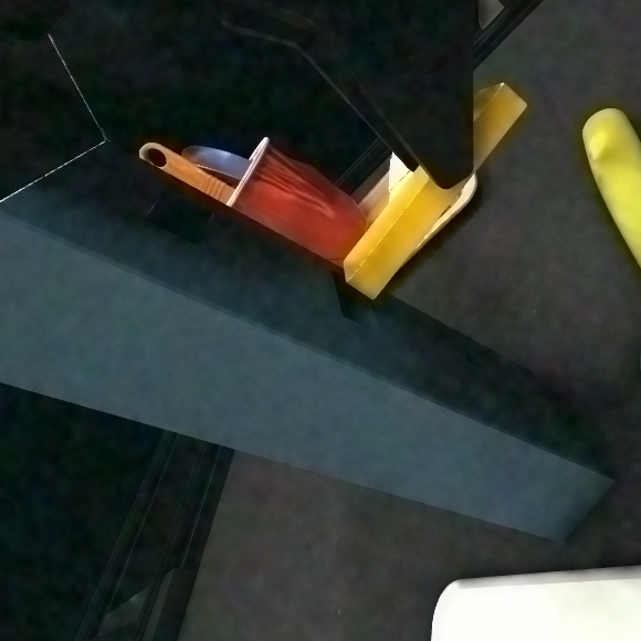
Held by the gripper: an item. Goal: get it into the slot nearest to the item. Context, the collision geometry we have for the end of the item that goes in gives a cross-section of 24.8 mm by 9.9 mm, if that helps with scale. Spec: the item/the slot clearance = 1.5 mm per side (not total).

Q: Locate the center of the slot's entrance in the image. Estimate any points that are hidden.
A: (354, 299)
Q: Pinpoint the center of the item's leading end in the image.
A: (356, 280)
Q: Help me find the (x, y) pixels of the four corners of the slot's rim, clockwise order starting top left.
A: (331, 268), (363, 286), (381, 334), (342, 315)
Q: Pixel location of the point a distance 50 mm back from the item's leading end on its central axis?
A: (452, 158)
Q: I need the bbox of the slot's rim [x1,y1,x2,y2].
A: [331, 268, 381, 334]
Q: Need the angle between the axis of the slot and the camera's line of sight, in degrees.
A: 70.4°
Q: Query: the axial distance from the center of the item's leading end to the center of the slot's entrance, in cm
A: 0.1 cm
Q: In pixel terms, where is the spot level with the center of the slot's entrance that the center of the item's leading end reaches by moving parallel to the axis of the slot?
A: (353, 284)
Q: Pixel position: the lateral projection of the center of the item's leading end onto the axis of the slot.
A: (357, 295)
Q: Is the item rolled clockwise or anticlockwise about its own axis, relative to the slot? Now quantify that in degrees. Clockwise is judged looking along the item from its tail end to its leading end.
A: clockwise, 10.7°
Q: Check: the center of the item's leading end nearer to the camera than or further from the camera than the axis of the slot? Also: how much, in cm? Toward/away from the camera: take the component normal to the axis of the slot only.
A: further, 1.1 cm
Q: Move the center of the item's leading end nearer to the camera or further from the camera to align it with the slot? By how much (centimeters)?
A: nearer, 1.1 cm
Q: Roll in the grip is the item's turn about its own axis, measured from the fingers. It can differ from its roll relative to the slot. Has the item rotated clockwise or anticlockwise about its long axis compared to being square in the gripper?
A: clockwise
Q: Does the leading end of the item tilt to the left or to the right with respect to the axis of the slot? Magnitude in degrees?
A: left, 1.3°
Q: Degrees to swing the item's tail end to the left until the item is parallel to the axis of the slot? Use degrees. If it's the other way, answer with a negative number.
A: +1.3
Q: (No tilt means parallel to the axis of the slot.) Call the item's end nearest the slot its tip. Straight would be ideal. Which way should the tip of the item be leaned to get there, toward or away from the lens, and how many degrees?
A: Away from the lens, 5.2°
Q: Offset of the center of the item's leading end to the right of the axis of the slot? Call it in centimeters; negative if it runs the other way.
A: -0.3
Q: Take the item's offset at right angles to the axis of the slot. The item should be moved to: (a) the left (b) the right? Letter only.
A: b
